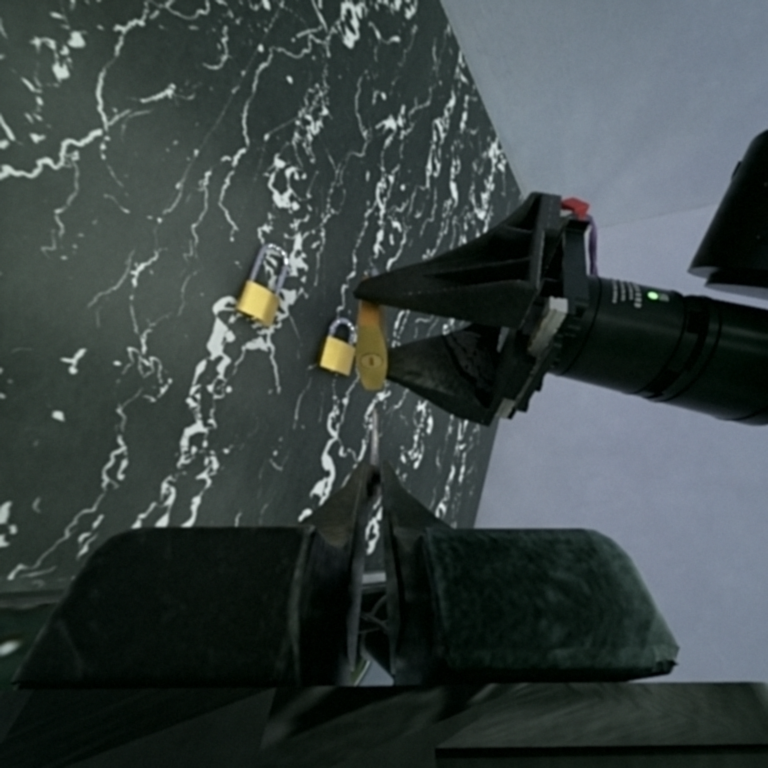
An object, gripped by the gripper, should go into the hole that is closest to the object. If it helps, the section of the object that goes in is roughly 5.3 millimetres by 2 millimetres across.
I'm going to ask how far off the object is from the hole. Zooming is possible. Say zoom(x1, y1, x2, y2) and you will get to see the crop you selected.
zoom(310, 310, 470, 470)
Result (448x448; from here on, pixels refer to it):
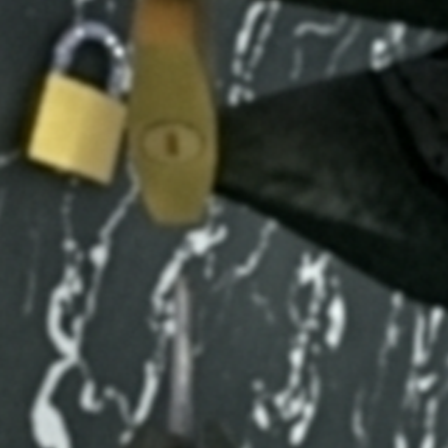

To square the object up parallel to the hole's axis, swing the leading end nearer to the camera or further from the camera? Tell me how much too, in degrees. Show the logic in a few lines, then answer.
If it were straight, the object would be seen about 56° from end-on
It's seen about 78° from end-on
Its tail end leans 78 - 56 = 22° further from the camera, so its leading end points nearer to the camera
So: 22° further

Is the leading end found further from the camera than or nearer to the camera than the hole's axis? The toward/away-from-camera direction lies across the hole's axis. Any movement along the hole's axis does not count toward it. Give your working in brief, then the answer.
Leading end at [182, 277], hole at [171, 144]
Gap along the axis ≈ 26.4 mm
Pushed straight in, it lands at [186, 157]
Its miss has a component of 12.6 px further from the camera
Scale that way ≈ 3.65 px/mm
Offset = 12.6 / 3.65 = 3.5 mm
So: further
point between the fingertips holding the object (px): [178, 406]
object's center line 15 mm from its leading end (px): [181, 368]
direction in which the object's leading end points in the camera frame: [0.01, -0.96, 0.28]
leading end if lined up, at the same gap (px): [167, 264]
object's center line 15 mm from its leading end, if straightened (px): [180, 357]
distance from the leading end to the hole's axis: 4.4 mm
